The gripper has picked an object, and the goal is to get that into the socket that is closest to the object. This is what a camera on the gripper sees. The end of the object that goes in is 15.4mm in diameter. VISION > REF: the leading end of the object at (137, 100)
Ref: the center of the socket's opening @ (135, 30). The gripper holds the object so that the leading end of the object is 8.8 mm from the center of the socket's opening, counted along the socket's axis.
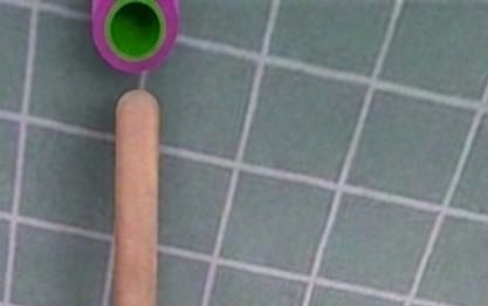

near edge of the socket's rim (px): (135, 1)
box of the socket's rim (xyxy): [110, 1, 160, 55]
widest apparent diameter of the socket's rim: 54 px
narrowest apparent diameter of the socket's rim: 50 px
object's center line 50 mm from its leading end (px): (136, 243)
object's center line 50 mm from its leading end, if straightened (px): (137, 229)
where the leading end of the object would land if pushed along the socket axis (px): (137, 79)
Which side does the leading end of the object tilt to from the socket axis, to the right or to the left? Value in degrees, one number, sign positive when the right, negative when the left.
0
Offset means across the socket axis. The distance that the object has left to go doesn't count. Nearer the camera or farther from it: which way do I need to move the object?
Nearer the camera.
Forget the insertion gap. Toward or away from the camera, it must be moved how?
Toward the camera
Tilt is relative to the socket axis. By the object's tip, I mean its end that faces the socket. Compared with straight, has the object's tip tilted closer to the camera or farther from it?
Closer to the camera.
